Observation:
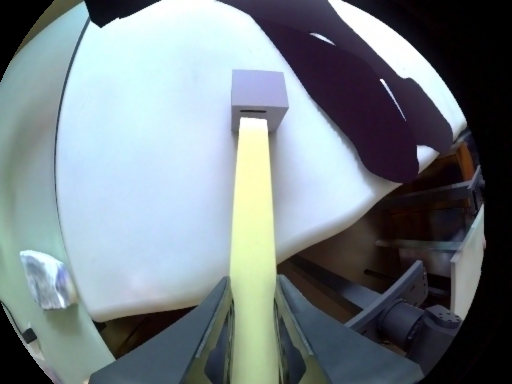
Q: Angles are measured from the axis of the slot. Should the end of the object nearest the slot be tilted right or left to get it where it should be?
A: left

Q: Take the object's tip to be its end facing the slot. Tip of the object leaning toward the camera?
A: No

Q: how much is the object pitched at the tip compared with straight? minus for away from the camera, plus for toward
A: -27°

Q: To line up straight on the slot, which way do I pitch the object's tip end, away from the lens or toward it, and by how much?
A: Toward the lens, 27°

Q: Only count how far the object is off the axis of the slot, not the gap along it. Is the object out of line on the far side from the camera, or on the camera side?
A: On the camera side, 4 mm.

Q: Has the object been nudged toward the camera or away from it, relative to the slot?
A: Toward it

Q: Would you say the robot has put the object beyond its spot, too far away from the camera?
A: No
